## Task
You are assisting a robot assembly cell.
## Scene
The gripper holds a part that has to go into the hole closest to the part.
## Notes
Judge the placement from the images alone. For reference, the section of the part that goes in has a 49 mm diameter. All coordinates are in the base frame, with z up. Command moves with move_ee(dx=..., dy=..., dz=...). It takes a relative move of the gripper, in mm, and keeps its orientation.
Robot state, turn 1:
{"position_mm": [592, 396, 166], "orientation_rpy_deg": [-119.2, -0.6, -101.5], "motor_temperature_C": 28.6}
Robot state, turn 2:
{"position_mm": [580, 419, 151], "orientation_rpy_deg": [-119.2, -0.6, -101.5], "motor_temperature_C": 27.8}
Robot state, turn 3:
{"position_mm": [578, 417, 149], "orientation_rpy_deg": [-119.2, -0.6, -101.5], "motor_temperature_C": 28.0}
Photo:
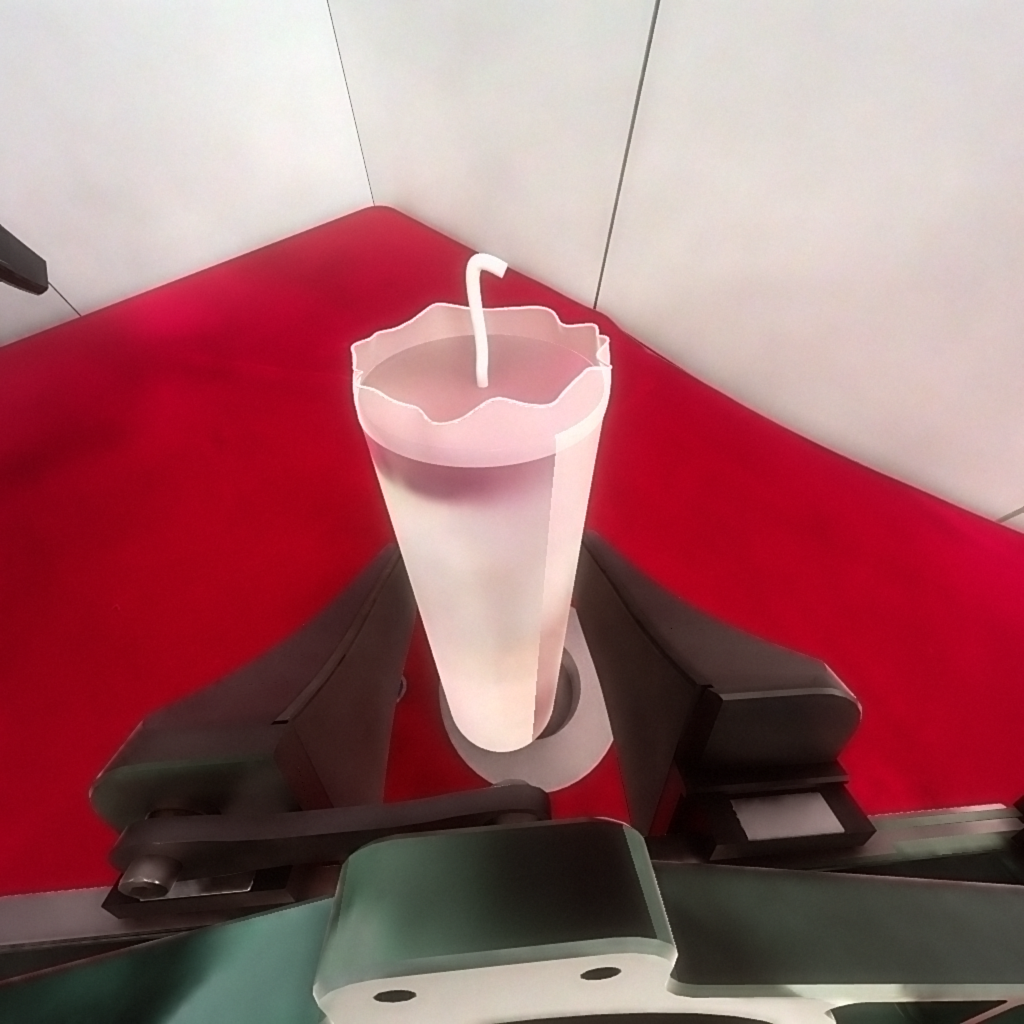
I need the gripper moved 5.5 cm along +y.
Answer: move_ee(dx=0, dy=55, dz=0)
